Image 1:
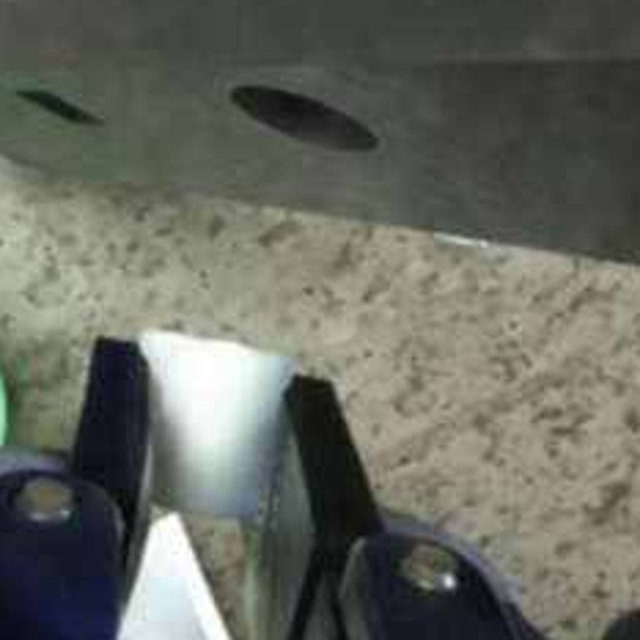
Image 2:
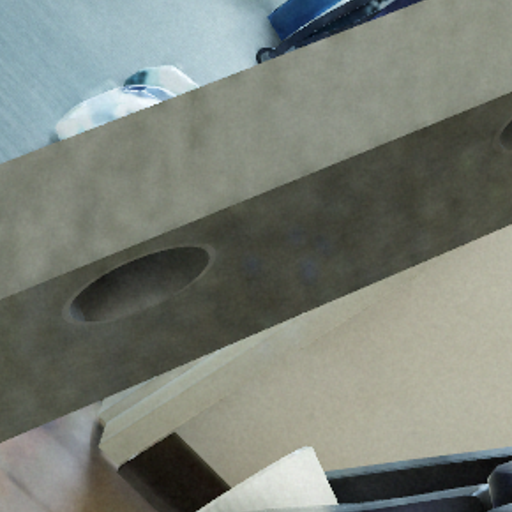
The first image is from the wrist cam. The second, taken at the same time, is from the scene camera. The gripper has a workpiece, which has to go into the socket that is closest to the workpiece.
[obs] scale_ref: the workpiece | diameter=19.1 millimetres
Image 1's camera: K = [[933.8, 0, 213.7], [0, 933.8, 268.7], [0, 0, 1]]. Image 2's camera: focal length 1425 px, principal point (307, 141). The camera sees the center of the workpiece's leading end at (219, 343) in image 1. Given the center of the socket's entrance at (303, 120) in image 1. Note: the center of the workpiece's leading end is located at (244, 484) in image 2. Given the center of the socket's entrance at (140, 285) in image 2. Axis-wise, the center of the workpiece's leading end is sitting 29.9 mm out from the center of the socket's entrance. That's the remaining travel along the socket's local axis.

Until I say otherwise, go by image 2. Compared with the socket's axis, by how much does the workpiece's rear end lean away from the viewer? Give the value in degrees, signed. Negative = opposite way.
7.9
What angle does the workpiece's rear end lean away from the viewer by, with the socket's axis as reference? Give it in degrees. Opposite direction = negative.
7.9
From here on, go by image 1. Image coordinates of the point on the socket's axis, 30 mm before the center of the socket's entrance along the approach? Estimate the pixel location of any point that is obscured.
(218, 344)
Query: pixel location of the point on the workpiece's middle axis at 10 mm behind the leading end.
(204, 426)
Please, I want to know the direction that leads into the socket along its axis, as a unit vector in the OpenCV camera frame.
[0.35, -0.93, 0.09]
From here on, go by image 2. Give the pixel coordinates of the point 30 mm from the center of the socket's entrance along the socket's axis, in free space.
(230, 494)
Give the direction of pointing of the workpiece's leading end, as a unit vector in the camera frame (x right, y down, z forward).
[-0.52, -0.83, 0.22]
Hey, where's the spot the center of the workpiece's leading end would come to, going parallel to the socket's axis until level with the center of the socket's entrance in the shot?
(153, 275)
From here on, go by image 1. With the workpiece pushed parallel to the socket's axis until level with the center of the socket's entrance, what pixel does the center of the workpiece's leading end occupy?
(305, 115)
